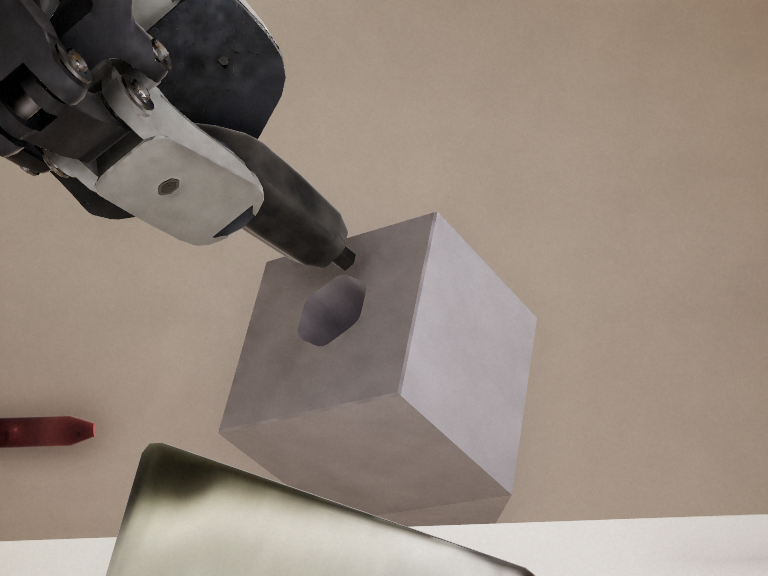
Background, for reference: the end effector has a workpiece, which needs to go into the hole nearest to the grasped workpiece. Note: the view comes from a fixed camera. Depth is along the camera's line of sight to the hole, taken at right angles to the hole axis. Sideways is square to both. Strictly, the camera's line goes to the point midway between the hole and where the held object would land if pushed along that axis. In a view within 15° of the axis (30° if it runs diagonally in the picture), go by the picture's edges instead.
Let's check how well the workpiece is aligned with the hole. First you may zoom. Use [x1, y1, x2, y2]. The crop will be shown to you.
[260, 180, 500, 420]
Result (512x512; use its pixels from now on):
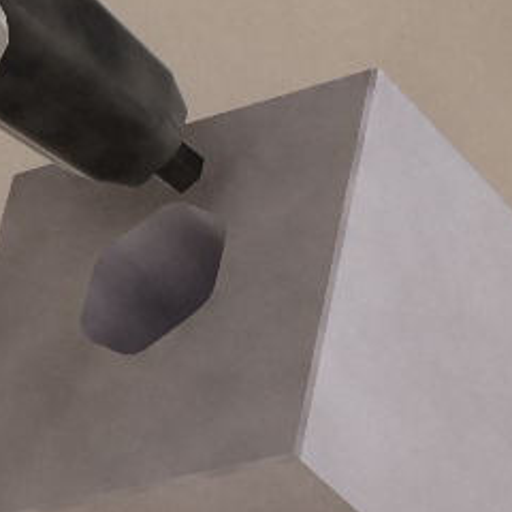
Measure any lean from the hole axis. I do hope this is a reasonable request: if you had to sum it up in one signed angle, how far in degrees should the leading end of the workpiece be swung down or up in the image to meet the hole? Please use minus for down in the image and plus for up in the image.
-4.9°
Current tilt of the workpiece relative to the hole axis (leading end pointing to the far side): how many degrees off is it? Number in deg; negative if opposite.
-1.8
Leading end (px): (186, 172)
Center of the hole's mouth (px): (152, 277)
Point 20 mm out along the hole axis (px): (45, 179)
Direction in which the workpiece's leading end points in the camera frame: [0.64, 0.50, 0.58]
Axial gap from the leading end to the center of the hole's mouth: 3 mm
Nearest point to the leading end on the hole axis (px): (138, 264)
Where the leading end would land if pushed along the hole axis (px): (200, 186)
